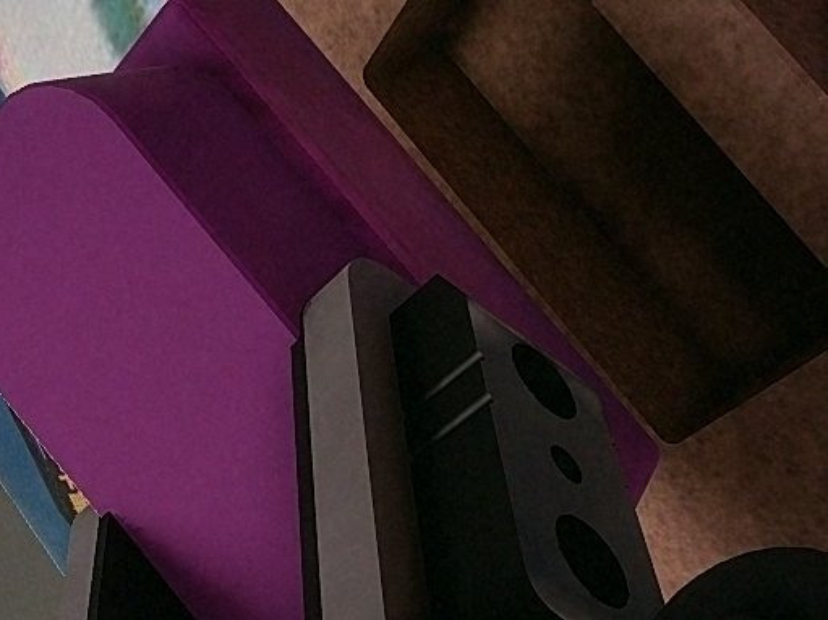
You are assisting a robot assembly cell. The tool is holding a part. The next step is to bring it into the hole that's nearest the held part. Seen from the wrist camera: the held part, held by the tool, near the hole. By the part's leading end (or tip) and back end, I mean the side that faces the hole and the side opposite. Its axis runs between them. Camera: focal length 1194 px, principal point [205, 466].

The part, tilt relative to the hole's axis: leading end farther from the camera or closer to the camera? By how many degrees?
24° farther
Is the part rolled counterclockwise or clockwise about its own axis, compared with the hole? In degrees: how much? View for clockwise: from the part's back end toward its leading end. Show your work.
Across its leading end, its midline runs from [174, 95] to [547, 537]
Matched to the hole, that would run from [168, 104] to [556, 531]
So it's rolled about 2° clockwise
Answer: 2° clockwise
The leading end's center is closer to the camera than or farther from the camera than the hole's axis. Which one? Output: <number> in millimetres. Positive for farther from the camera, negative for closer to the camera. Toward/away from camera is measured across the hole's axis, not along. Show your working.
Leading end at [358, 313], hole at [582, 183]
Gap along the axis ≈ 34.5 mm
Pushed straight in, it lands at [545, 200]
Its miss has a component of 39.9 px farther from the camera
Scale that way ≈ 6.8 px/mm
Offset = 39.9 / 6.8 = 5.9 mm
Answer: 5.9
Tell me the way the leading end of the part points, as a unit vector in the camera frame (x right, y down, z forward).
[0.48, -0.34, 0.81]
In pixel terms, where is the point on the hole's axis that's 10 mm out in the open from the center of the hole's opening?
[532, 214]
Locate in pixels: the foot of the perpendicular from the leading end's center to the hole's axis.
[392, 299]
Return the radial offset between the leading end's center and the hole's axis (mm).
5.9
